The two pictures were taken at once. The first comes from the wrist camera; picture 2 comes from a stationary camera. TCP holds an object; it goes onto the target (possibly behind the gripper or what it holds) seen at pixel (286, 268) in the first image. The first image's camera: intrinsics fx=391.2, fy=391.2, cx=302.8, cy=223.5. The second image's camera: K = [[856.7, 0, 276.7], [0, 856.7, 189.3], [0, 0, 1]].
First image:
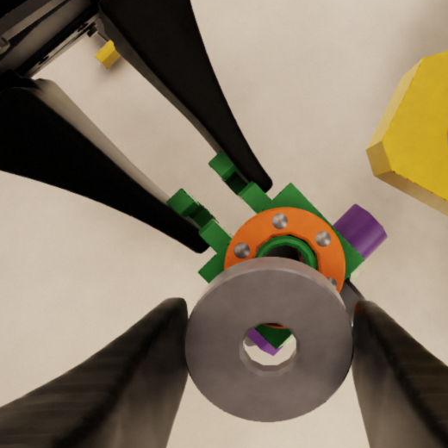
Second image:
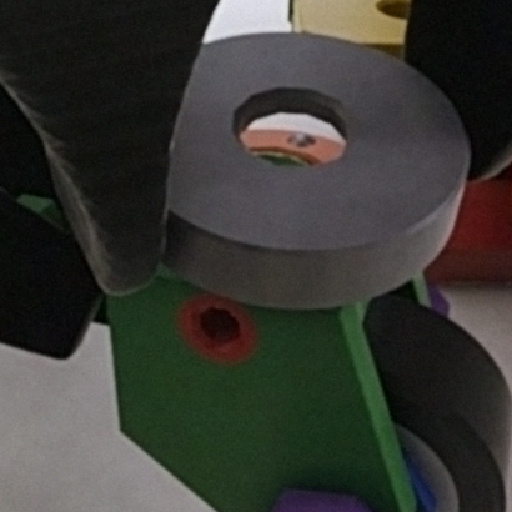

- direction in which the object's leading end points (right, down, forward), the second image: [-0.06, 0.73, 0.68]
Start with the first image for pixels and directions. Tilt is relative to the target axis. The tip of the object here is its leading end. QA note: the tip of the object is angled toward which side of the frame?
Right
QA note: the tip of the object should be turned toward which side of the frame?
Left
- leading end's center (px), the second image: (289, 182)
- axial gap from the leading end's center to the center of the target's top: 0.0087 m
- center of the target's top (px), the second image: (265, 173)
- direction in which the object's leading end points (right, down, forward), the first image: [-0.06, -0.21, 0.98]
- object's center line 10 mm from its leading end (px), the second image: (294, 127)
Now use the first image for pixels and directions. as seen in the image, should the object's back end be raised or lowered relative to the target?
it should be raised.
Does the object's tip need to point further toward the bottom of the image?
Yes
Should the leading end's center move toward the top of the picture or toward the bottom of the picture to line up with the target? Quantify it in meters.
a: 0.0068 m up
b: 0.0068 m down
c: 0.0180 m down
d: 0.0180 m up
d
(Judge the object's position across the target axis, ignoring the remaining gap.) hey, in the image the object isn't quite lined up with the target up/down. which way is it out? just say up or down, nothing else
down
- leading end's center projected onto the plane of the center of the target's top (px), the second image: (288, 234)
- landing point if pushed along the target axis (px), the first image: (269, 323)
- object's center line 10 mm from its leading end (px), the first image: (269, 348)
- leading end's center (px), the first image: (270, 331)
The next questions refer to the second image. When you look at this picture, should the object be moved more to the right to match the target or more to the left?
left
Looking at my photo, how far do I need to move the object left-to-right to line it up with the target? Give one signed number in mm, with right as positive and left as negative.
-3.7 mm
